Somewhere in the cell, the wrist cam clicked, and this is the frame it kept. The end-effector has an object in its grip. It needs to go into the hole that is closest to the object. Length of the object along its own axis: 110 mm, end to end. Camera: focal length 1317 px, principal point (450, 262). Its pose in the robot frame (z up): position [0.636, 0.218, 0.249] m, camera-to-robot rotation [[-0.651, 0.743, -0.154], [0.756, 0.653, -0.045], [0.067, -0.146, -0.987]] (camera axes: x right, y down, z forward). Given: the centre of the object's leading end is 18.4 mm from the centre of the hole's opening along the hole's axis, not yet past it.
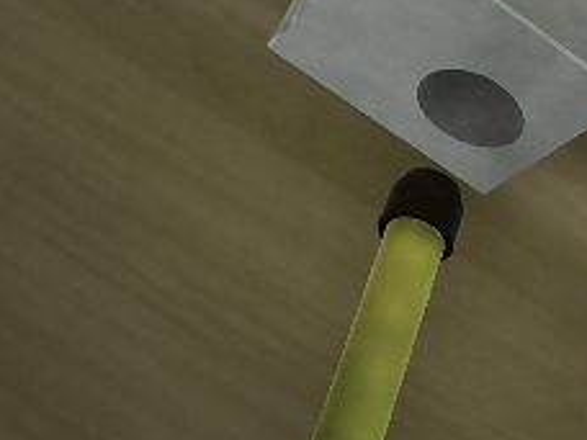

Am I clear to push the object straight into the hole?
Not yet. Swing the object's tail end 4.4° away from the viewer, pivoting on its leading end. Move the object 3.3 mm away from the viewer. Then guide it straight in.
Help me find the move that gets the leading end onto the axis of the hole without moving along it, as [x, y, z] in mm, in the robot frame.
[1.0, 0.4, -3.1]
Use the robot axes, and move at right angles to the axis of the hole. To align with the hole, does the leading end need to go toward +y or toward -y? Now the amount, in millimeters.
+y, 0.4 mm
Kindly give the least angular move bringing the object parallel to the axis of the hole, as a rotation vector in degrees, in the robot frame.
[-1, 4, -1]
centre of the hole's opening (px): (470, 109)
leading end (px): (431, 190)
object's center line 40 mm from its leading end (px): (330, 418)
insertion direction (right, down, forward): [0.35, -0.80, 0.48]
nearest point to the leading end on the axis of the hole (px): (428, 201)
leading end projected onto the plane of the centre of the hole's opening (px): (474, 97)
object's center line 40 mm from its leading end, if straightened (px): (324, 425)
